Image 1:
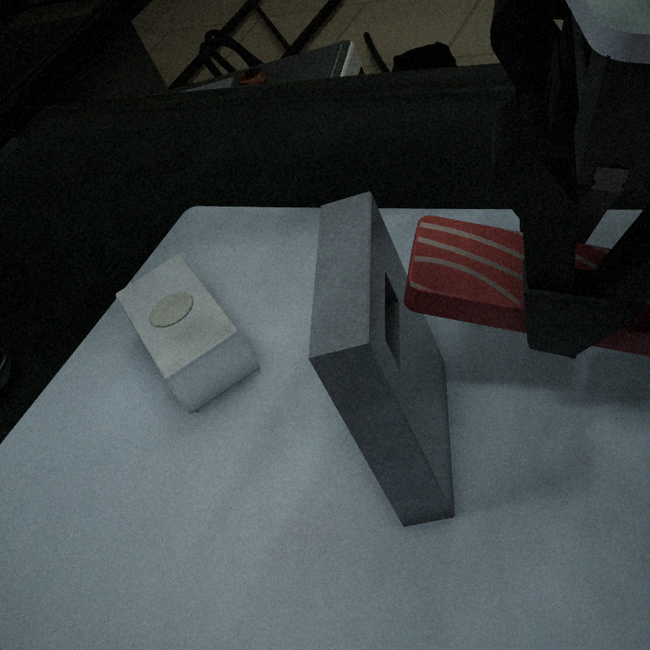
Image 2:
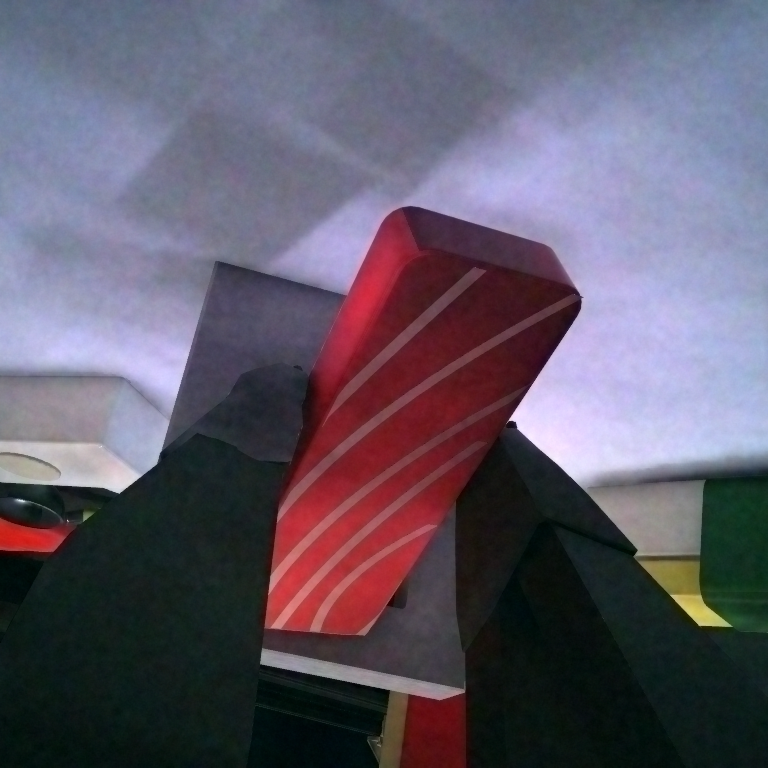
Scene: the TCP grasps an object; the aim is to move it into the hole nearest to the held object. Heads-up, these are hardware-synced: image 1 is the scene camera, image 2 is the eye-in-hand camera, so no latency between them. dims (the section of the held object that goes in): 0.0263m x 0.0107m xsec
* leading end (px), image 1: [410, 261]
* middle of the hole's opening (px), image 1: [392, 319]
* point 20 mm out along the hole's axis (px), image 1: [462, 301]
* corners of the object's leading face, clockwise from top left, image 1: [419, 214], [407, 285], [401, 309], [413, 238]
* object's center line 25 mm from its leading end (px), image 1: [501, 278]
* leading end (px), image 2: [291, 605]
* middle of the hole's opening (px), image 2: [338, 560]
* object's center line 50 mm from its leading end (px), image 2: [412, 392]
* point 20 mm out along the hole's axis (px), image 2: [362, 533]
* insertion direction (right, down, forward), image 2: [-0.25, 0.40, 0.88]
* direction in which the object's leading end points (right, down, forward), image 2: [-0.40, 0.73, 0.55]
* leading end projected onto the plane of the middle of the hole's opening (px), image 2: [283, 615]
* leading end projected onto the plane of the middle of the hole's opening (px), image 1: [378, 269]
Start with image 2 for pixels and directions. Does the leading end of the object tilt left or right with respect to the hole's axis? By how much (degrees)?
left, 11°
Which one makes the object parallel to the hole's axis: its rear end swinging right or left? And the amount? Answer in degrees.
left, 11°
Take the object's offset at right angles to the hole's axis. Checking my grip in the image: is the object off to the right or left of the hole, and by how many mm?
Left, 9.8 mm
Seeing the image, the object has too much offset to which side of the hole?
The left
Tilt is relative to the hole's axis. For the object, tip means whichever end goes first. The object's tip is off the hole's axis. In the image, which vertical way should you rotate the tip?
Up
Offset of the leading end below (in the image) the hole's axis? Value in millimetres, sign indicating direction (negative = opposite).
+10.5
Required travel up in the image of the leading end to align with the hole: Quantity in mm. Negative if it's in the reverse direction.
+10.5
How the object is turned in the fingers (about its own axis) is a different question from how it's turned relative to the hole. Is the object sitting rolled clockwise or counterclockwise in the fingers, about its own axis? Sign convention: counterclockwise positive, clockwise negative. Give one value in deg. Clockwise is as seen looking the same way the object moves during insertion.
+11
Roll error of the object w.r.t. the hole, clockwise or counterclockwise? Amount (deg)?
counterclockwise, 12°
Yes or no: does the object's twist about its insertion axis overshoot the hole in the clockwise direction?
No
